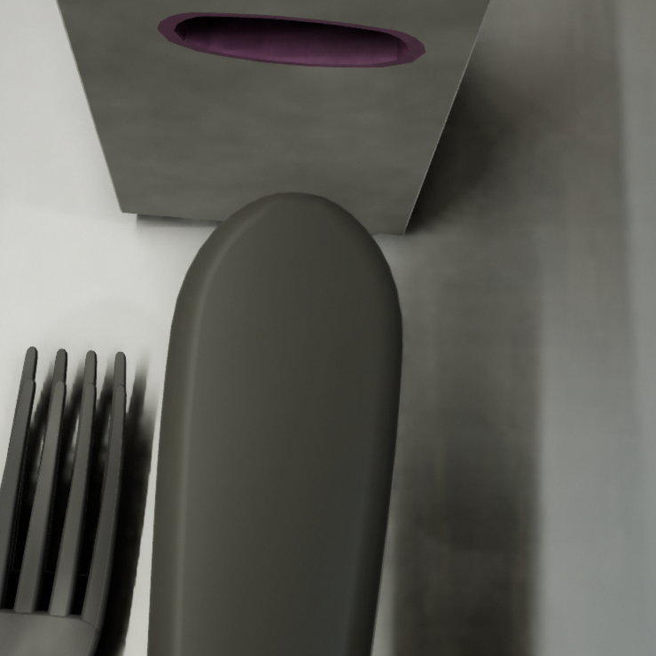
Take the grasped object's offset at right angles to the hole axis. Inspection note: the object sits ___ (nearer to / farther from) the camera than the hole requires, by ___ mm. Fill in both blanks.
Farther from, 2.6 mm
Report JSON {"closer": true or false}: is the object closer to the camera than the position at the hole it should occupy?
{"closer": false}
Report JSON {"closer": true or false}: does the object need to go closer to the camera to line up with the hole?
{"closer": true}
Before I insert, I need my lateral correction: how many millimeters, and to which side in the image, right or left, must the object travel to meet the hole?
2.1 mm, left
